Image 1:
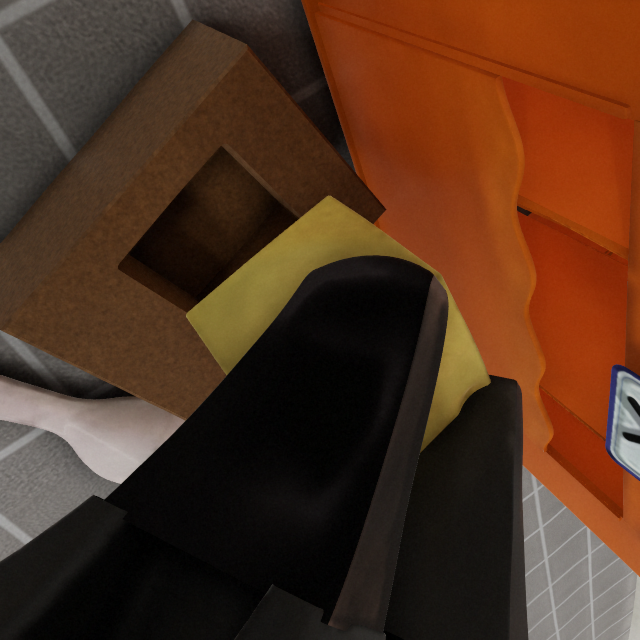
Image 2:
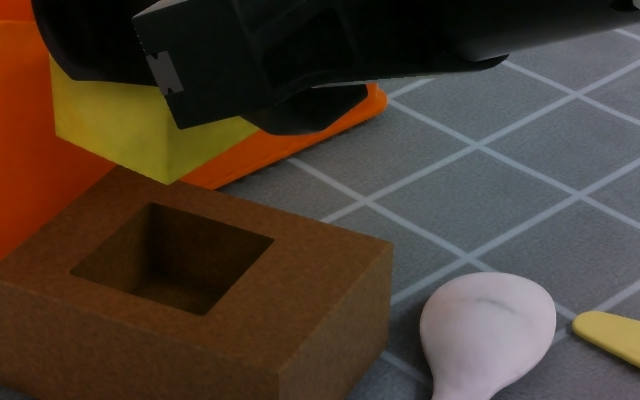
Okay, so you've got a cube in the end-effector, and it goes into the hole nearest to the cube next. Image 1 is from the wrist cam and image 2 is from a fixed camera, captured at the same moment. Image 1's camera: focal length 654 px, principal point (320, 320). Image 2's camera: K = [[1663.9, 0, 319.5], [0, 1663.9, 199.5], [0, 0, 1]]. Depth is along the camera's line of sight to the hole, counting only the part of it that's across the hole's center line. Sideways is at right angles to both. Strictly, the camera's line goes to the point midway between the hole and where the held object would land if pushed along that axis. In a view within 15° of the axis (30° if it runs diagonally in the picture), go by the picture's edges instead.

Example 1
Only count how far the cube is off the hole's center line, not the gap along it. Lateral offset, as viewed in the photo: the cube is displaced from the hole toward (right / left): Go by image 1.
Right
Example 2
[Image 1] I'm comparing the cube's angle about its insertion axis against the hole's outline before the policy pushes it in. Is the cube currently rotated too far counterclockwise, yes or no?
No.
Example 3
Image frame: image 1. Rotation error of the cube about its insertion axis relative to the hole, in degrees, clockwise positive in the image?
+11.1
